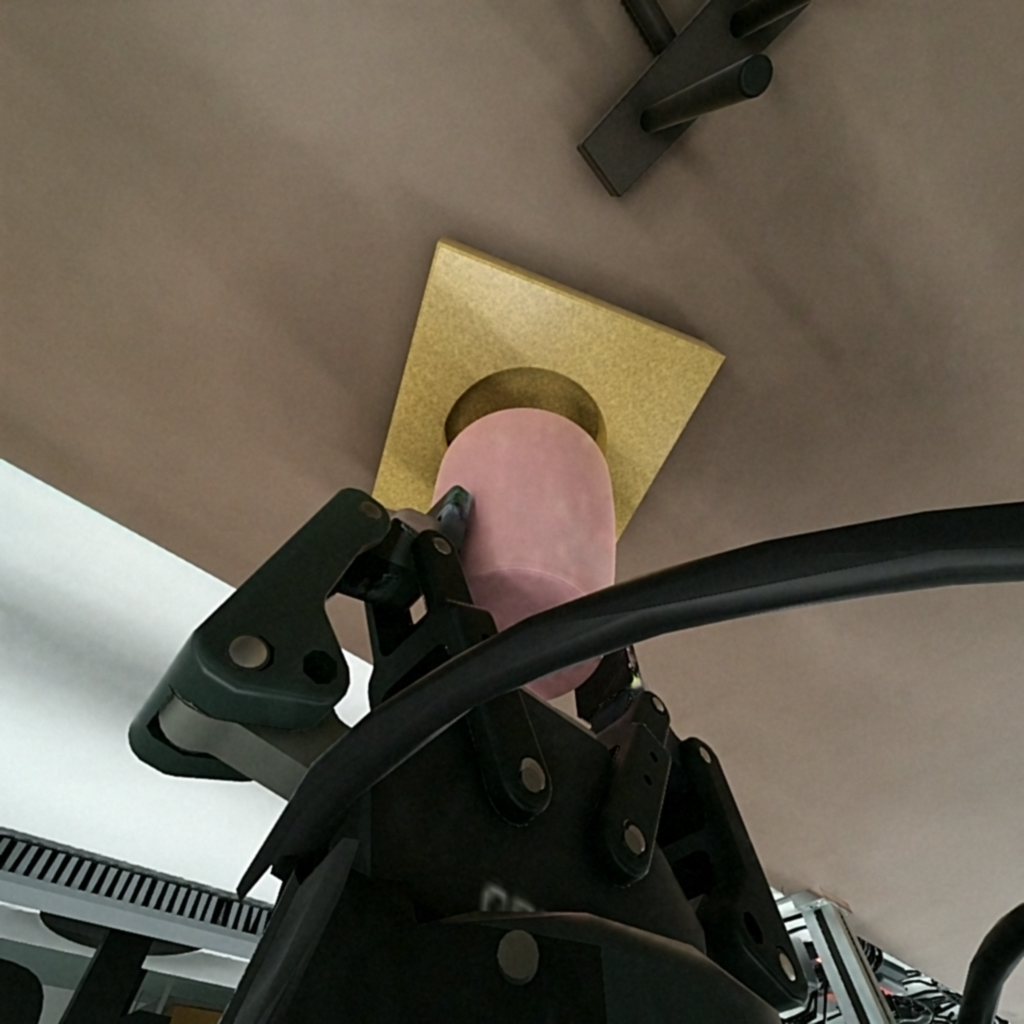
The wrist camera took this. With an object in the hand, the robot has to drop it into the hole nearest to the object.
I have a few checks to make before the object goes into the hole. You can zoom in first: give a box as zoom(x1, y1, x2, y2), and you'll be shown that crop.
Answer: zoom(370, 270, 850, 750)
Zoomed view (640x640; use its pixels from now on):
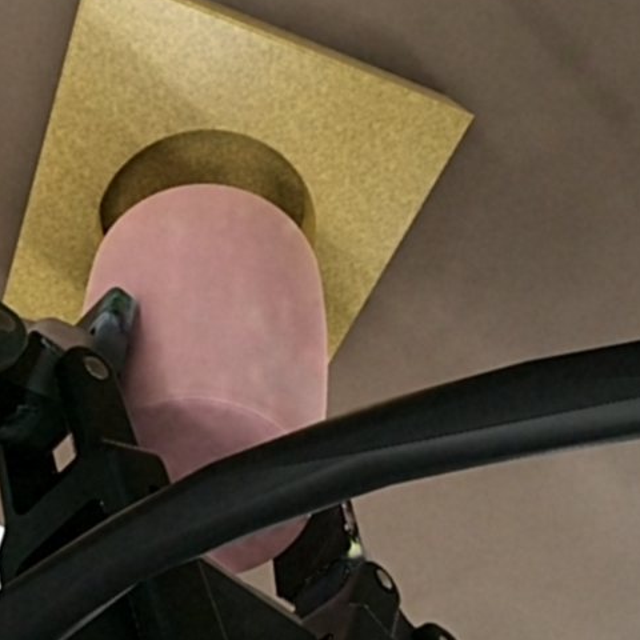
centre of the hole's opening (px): [205, 239]
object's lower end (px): [204, 294]
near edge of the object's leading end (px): [191, 183]
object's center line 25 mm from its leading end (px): [203, 327]
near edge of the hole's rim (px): [193, 130]
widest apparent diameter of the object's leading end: 229 px
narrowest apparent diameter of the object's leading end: 207 px
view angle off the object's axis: 25 degrees
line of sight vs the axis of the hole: 26 degrees
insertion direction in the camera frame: [-0.04, -0.54, 0.84]
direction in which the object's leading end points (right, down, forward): [0.04, -0.46, 0.89]
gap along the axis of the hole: 23 mm
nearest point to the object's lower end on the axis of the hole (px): [209, 268]
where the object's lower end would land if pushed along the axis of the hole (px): [201, 264]
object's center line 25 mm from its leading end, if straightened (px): [209, 333]
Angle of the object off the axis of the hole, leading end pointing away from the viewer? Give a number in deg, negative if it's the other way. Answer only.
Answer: 6
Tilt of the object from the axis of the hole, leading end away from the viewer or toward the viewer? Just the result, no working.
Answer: away
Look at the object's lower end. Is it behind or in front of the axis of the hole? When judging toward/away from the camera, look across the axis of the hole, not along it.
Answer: behind
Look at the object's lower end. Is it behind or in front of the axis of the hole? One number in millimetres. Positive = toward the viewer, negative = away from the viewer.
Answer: -10
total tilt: 7 degrees
